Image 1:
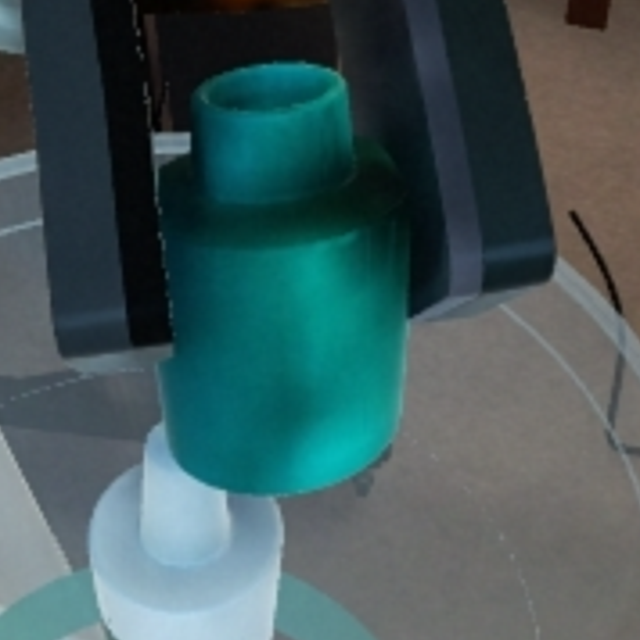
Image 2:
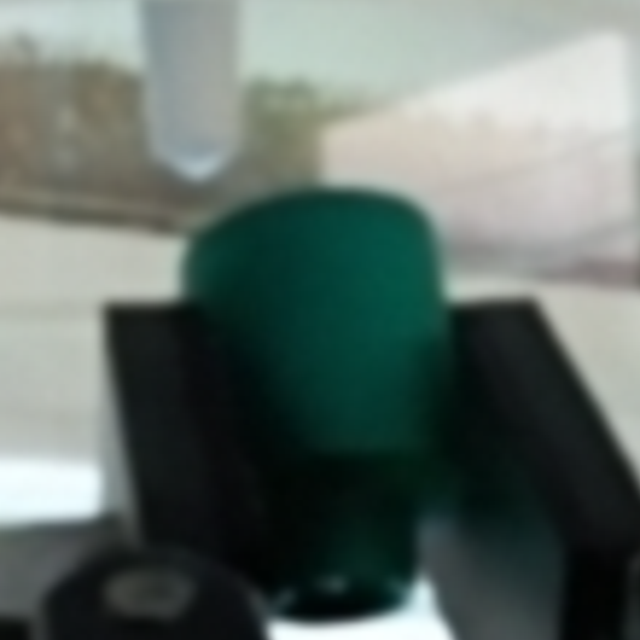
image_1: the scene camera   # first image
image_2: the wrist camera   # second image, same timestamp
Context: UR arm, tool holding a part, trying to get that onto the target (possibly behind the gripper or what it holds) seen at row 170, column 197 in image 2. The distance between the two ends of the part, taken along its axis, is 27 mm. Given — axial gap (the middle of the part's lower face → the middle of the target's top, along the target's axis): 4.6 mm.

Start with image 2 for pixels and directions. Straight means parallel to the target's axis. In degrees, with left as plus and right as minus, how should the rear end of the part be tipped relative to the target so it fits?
+2.1°

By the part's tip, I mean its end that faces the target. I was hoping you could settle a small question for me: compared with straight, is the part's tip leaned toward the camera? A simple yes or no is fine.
No

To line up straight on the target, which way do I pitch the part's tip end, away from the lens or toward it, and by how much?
Toward the lens, 17.1°

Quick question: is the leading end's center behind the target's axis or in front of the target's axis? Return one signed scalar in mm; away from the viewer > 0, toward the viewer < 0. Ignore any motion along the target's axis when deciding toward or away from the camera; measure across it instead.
4.5

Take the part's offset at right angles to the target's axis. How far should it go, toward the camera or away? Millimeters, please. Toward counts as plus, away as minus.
+4.5 mm
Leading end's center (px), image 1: (284, 425)
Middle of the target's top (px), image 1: (180, 435)
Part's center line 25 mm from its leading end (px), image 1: (270, 118)
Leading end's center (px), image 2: (305, 244)
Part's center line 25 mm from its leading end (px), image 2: (337, 575)
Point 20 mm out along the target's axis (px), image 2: (209, 459)
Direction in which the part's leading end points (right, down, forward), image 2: [-0.02, -0.84, 0.55]
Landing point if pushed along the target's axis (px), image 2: (301, 180)
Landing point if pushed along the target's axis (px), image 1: (281, 458)
